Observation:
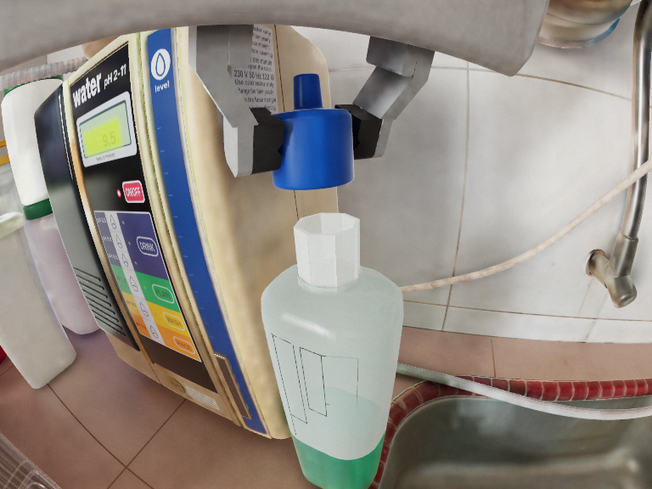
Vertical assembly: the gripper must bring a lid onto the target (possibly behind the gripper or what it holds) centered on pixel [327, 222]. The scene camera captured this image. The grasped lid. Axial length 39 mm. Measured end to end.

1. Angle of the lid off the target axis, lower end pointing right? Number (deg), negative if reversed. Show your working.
Lower end at [313, 181]
30 mm back along its center line: [307, 97]
If it were straight, that would be at [308, 97]
The difference has a component of 0.8 px left
At about 2.95 px/mm, that's 0.8 / 2.95 = 0.3 mm
Its top leans asin(0.3 / 30) = 1° that way, so its lower end points right
Answer: 1
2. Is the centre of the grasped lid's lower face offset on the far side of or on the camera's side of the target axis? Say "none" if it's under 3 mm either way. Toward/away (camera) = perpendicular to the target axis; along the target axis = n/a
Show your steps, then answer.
Lower end at [313, 181], target at [327, 222]
Gap along the axis ≈ 13.7 mm
Pushed straight on, it lands at [316, 217]
Its miss has a component of 6.2 px away from the camera
Scale that way ≈ 0.93 px/mm
Offset = 6.2 / 0.93 = 6.7 mm
Answer: Far side
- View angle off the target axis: 70 deg
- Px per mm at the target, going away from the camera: 1.0
